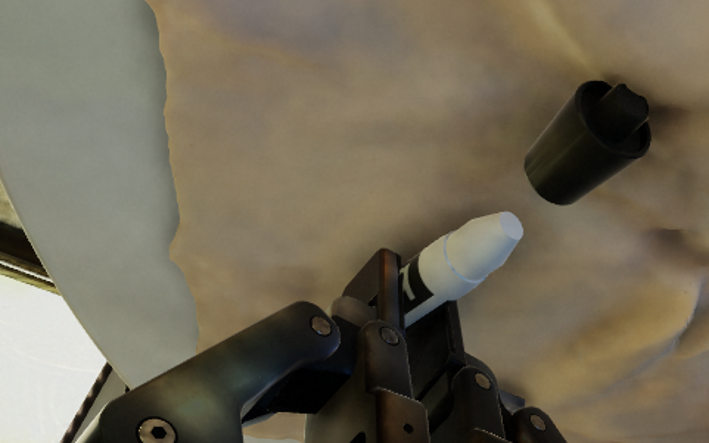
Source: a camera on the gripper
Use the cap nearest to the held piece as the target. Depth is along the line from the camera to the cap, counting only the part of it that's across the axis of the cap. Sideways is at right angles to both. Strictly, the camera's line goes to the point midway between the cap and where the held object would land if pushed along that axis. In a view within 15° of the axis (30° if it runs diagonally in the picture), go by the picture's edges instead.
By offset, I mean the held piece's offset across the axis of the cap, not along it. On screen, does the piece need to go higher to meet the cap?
Yes
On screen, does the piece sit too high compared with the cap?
No
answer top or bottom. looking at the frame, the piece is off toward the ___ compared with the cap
bottom
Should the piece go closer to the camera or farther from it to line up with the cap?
Closer
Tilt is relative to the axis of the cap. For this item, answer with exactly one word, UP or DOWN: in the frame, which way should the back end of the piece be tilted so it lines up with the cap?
DOWN
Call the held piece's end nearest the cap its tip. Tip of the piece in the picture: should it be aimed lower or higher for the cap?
higher
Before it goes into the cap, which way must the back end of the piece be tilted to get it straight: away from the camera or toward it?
The back end must be tilted 10° away from the camera.
